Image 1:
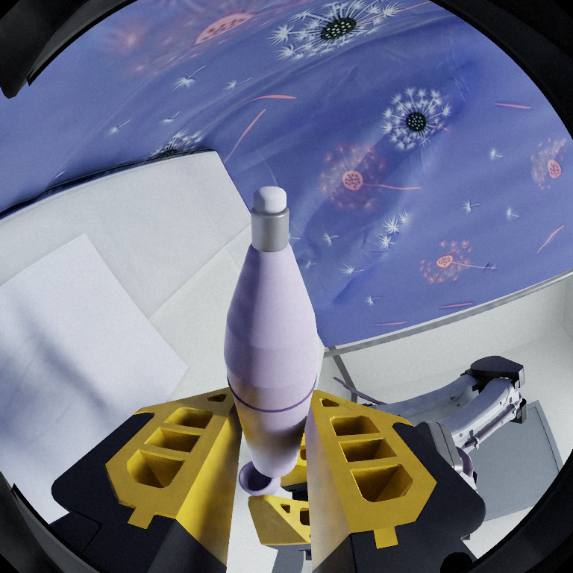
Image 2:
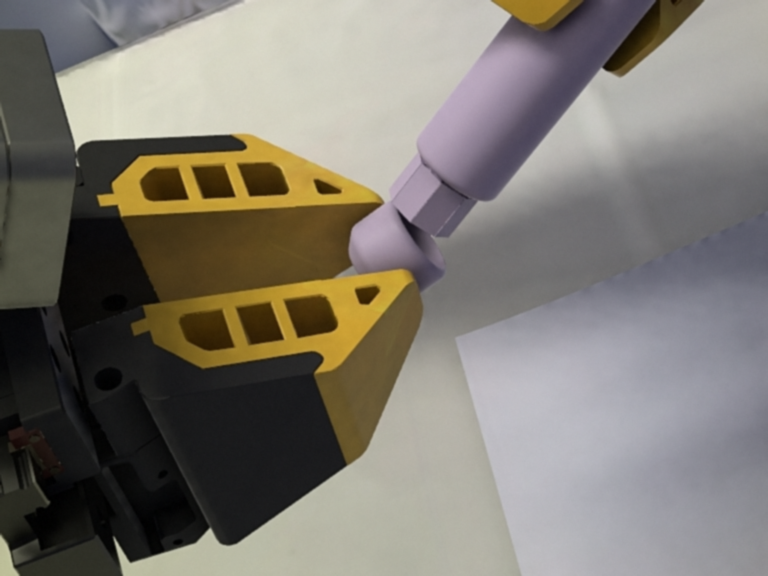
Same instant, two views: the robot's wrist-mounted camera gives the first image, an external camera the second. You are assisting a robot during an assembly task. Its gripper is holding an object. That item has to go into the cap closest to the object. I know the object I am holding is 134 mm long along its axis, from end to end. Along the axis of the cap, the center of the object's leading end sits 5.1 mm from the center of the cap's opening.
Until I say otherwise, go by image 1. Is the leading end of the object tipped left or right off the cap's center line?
Left
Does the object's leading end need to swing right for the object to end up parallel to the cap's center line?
Yes
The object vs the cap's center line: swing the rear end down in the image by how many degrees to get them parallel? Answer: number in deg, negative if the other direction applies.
-7
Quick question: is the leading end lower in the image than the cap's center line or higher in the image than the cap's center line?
Higher
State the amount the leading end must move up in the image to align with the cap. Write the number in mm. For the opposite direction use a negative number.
-4.4
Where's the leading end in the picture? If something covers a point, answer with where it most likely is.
(274, 464)
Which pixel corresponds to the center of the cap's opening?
(255, 475)
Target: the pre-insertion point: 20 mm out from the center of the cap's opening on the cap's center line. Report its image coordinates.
(242, 462)
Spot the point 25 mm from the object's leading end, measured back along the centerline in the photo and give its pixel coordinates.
(274, 450)
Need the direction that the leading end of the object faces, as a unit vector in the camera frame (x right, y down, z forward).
[-0.03, 0.79, 0.61]
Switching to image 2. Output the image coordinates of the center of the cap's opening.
(420, 236)
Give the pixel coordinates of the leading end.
(418, 213)
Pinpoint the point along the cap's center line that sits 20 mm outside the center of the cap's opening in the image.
(491, 185)
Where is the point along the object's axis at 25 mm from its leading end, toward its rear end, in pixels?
(487, 126)
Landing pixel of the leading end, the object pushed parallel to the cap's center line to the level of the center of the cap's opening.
(400, 226)
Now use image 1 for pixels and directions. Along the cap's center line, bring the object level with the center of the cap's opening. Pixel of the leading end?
(277, 467)
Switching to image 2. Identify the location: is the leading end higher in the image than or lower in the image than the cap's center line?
Higher
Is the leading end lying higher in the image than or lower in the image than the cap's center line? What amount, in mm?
Higher, 4.4 mm
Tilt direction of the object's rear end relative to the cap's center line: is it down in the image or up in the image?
Up
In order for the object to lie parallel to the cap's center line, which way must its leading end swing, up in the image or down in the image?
Up
